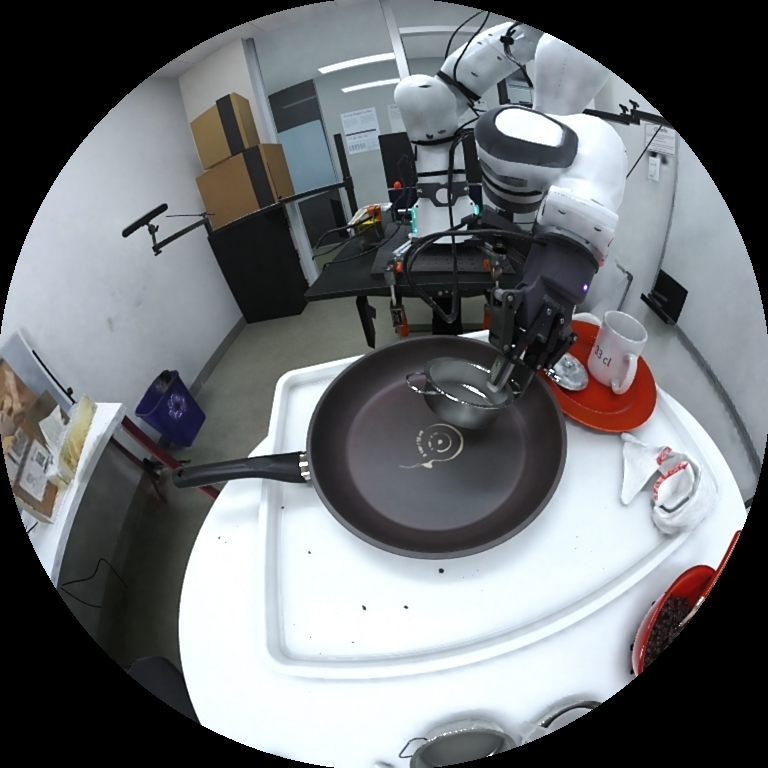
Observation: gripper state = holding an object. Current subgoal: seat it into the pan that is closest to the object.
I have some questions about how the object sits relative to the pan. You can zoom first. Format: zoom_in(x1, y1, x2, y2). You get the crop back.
zoom_in(260, 240, 700, 680)
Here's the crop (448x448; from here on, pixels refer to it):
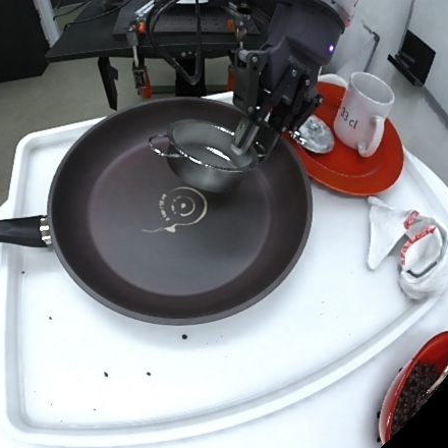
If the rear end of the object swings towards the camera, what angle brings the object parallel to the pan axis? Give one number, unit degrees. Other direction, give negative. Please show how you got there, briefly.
Lower end at (204, 167)
30 mm back along its center line: (213, 143)
If it were straight, that would be at (205, 148)
The difference has a component of 6.7 px farther from the camera
At about 0.74 px/mm, that's 6.7 / 0.74 = 9.1 mm
Its rear end leans asin(9.1 / 30) = 18° that way, so its lower end points closer to the camera
=> 18
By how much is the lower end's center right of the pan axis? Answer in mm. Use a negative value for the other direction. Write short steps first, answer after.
Lower end at (204, 167), pan at (179, 180)
Gap along the axis ≈ 21.5 mm
Pushed straight in, it lands at (203, 179)
Its miss has a component of 23.9 px right
Scale that way ≈ 0.89 px/mm
Offset = 23.9 / 0.89 = 26.9 mm
=> 26.9
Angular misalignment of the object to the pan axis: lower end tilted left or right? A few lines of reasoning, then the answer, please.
Lower end at (204, 167)
30 mm back along its center line: (213, 143)
If it were straight, that would be at (205, 148)
The difference has a component of 7.9 px right
At about 1.0 px/mm, that's 7.9 / 1.0 = 7.9 mm
Its rear end leans asin(7.9 / 30) = 15° that way, so its lower end points left
=> Left
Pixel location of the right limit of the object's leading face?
(239, 176)
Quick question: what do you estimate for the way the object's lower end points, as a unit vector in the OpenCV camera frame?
[-0.15, 0.84, 0.52]
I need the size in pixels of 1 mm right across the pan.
0.9
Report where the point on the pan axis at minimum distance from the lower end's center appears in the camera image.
(179, 168)
